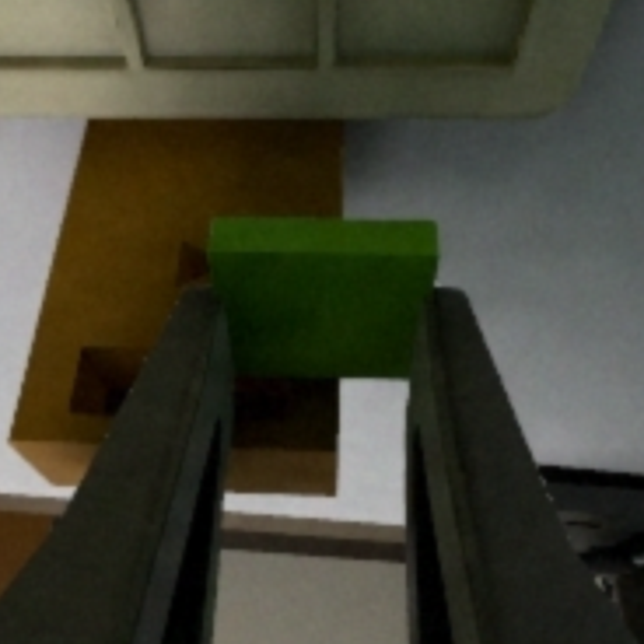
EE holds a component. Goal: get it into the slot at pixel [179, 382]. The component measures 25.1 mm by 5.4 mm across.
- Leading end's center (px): [320, 362]
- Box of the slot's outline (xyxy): [67, 346, 288, 420]
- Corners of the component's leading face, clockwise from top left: [230, 343], [412, 348], [414, 381], [226, 376]
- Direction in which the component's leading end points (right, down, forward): [0.03, 0.60, 0.80]
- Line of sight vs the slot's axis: 27°
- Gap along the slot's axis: 4.0 mm
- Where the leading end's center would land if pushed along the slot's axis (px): [320, 374]

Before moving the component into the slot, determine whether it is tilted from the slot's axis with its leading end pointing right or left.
Left

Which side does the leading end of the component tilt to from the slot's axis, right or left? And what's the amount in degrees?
Left, 3°

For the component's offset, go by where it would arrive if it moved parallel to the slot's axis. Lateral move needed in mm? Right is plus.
-19.6 mm

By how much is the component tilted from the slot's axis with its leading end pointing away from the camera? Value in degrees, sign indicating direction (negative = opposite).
-7

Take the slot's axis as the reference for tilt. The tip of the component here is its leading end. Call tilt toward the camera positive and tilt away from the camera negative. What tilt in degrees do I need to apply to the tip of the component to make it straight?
-7°

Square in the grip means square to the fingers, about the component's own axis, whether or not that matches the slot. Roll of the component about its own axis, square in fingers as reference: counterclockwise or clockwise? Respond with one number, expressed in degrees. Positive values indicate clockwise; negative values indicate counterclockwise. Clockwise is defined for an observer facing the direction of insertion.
-1
